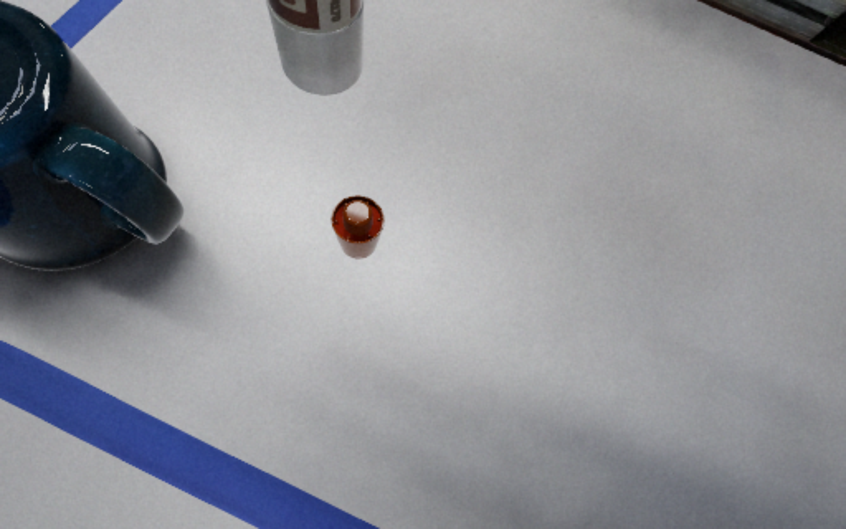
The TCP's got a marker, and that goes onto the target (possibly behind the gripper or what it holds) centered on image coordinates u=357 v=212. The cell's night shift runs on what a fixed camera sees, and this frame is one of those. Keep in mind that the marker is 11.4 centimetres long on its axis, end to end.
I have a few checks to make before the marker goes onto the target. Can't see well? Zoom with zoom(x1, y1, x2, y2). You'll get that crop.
zoom(160, 0, 520, 360)
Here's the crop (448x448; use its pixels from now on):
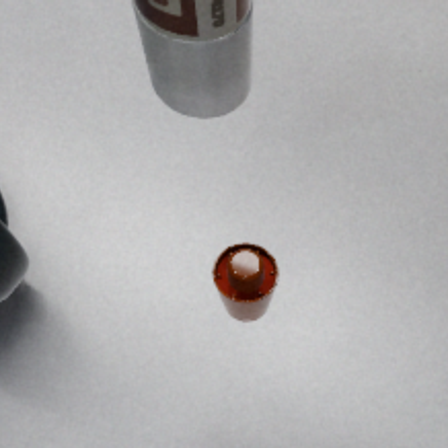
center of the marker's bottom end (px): [202, 77]
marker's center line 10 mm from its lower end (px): [197, 31]
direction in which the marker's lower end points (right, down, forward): [-0.14, 0.29, 0.95]
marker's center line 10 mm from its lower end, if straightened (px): [196, 30]
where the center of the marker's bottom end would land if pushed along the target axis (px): [221, 233]
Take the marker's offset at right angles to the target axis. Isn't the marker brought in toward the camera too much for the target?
No
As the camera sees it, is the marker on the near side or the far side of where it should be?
the far side
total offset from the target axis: 0.012 m
